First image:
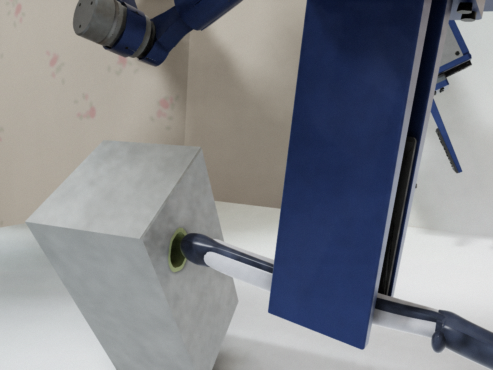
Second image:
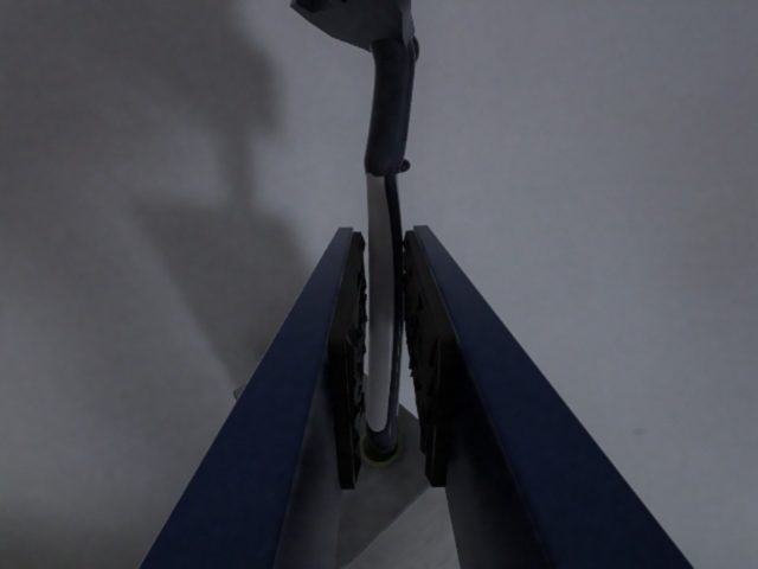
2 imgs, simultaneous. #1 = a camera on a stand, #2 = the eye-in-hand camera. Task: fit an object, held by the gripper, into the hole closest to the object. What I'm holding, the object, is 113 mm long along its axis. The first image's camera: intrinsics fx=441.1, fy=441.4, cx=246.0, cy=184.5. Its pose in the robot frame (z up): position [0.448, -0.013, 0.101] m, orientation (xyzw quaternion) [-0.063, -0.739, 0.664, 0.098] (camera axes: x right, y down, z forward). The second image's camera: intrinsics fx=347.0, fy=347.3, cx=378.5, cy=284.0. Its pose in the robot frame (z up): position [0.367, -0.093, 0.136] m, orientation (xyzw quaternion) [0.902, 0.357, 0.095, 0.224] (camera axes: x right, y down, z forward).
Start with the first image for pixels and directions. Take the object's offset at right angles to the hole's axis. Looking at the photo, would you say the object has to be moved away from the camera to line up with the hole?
Yes
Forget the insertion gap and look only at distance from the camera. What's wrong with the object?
Too close to the camera.
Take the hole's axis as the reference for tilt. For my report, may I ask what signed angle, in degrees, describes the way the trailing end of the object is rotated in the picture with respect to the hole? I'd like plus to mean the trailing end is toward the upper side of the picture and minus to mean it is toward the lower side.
-7°
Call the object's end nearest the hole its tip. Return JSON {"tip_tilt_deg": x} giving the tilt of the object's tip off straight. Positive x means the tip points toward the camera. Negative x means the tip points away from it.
{"tip_tilt_deg": -13}
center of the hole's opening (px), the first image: (179, 250)
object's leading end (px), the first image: (186, 245)
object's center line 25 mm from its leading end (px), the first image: (247, 265)
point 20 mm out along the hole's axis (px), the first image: (233, 258)
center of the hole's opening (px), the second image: (380, 444)
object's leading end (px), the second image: (382, 442)
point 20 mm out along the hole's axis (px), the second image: (363, 400)
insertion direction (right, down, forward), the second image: [0.25, 0.85, 0.46]
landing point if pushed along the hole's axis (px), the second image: (385, 450)
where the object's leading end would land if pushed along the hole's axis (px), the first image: (177, 243)
